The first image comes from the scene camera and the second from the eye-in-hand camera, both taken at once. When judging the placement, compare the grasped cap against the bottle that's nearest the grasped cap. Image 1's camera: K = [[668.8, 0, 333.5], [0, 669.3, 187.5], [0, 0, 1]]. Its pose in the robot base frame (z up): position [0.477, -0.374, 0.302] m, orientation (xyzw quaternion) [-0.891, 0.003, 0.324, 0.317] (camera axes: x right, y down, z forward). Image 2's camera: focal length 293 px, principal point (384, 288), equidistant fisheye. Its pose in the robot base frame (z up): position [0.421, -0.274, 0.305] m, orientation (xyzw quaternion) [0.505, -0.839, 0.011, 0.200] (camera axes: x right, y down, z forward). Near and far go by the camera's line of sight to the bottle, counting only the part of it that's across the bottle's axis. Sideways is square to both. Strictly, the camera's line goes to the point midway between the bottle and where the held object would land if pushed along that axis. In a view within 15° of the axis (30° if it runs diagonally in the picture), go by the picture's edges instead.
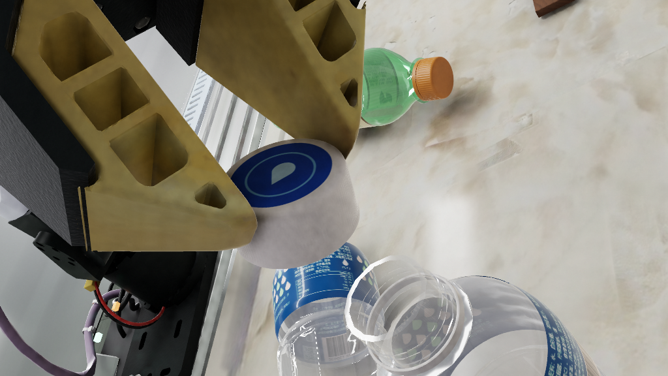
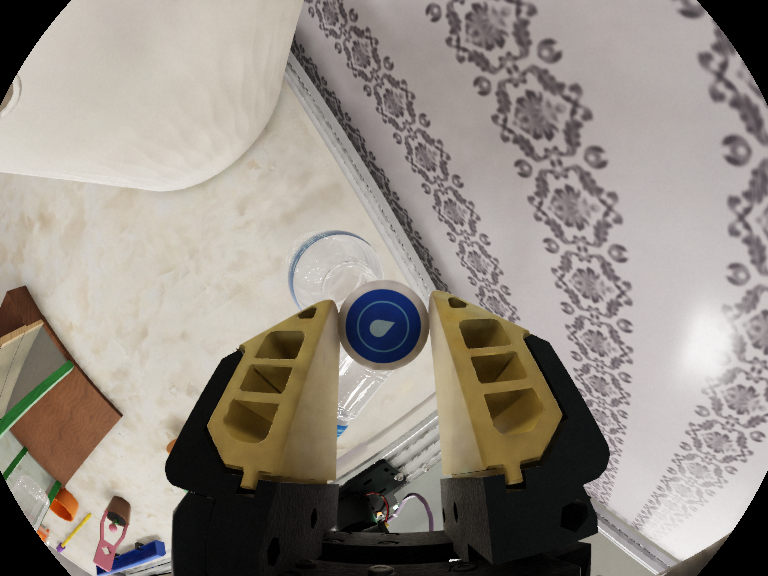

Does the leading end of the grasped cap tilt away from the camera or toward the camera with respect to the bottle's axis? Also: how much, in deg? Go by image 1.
away, 6°

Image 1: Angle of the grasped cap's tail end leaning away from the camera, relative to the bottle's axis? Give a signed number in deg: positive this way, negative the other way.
-6

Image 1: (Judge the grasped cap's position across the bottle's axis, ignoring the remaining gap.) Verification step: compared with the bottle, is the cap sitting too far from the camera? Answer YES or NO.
YES
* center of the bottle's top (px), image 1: (384, 296)
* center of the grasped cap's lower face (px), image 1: (297, 224)
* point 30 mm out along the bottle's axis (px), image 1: (318, 239)
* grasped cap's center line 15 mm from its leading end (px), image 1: (280, 174)
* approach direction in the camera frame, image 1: [0.58, 0.56, 0.59]
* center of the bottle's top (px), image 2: (357, 295)
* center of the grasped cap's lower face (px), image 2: (384, 320)
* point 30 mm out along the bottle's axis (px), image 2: (378, 311)
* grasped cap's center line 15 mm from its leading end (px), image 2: (382, 326)
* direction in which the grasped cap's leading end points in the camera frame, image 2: [0.03, -0.01, 1.00]
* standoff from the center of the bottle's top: 36.6 mm
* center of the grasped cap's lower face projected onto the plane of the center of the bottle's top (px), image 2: (358, 299)
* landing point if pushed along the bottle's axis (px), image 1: (379, 295)
